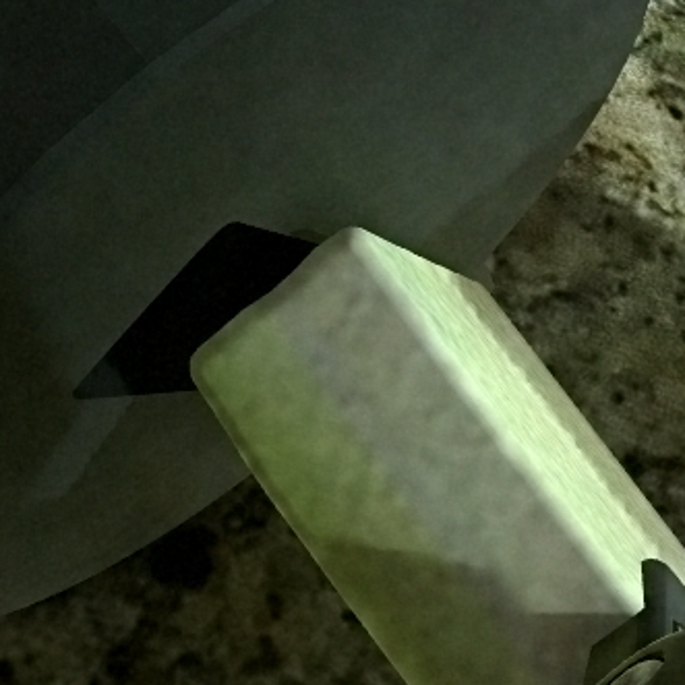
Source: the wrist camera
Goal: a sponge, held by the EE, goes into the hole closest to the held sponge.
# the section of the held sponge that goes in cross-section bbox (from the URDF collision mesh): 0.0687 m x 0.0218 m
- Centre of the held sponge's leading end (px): [362, 307]
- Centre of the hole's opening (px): [293, 322]
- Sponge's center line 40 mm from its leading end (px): [556, 569]
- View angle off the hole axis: 74.4 deg
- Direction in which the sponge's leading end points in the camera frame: [-0.59, -0.77, 0.25]
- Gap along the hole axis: 2.4 mm
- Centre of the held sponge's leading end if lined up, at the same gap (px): [306, 337]
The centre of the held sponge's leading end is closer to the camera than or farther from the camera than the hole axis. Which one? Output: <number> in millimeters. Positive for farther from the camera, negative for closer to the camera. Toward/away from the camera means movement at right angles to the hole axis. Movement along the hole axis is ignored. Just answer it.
7.5
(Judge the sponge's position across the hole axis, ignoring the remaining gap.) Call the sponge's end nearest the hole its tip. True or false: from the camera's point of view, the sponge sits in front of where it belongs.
False
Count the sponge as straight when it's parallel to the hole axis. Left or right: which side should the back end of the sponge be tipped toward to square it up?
Right
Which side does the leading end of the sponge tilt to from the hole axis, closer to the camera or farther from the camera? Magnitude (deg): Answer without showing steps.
Closer, 1.0 deg
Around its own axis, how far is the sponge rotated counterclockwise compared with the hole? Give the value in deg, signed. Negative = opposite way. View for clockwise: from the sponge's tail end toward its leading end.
-1.6
